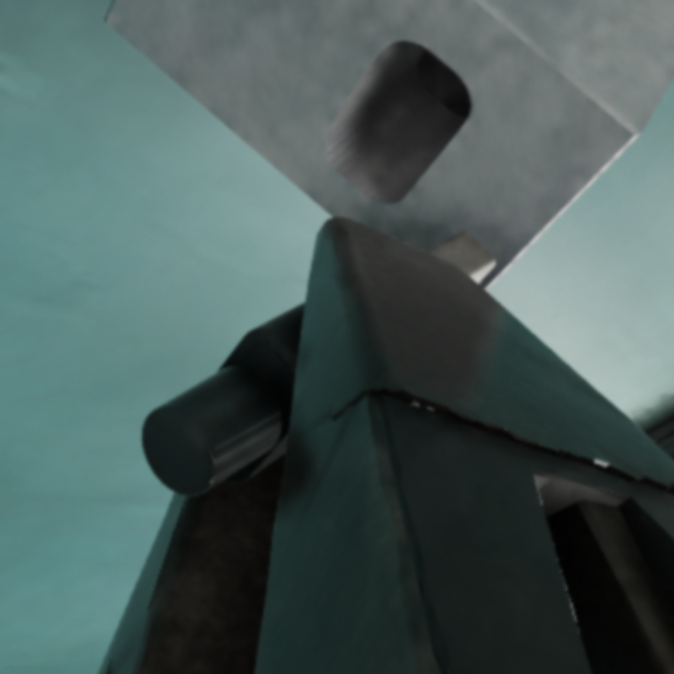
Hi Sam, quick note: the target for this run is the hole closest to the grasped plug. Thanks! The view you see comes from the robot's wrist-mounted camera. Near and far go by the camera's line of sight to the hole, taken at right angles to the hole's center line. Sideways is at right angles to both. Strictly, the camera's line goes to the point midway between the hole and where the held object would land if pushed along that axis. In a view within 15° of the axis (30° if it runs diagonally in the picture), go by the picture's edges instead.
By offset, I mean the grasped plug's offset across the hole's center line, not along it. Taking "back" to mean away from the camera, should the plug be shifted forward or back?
forward
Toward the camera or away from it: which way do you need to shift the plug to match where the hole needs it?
Toward
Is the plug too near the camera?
No
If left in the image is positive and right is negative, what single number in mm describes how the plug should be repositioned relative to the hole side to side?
+13.8 mm
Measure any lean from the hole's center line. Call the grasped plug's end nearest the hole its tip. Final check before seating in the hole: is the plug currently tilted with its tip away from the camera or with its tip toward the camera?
It is tilted with its tip 6° away from the camera.
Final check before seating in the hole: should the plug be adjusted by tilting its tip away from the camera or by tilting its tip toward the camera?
It should be adjusted by tilting its tip 6° toward the camera.
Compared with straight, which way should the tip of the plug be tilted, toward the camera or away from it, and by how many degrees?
Toward the camera, 6°
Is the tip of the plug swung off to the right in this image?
Yes.
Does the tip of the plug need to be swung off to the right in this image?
No.
